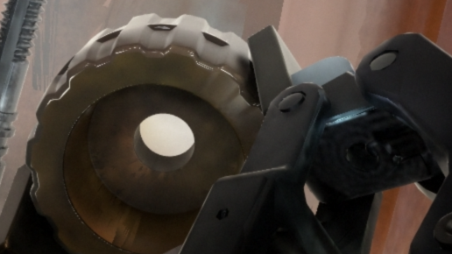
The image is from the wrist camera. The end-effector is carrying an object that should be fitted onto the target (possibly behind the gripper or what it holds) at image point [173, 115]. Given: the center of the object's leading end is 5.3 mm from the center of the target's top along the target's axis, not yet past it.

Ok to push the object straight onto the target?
No. Swing the object's rear end 7° up in the image, pivoting on its leading end. Shift the object 0.09 cm right and 0.23 cm up in the image. Then push it straight on.
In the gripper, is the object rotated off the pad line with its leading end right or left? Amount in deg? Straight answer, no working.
2° left
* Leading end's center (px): (169, 127)
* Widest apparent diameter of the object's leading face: 233 px
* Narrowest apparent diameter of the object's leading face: 220 px
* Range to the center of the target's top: 19.5 cm
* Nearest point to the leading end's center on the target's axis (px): (172, 119)
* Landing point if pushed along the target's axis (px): (170, 123)
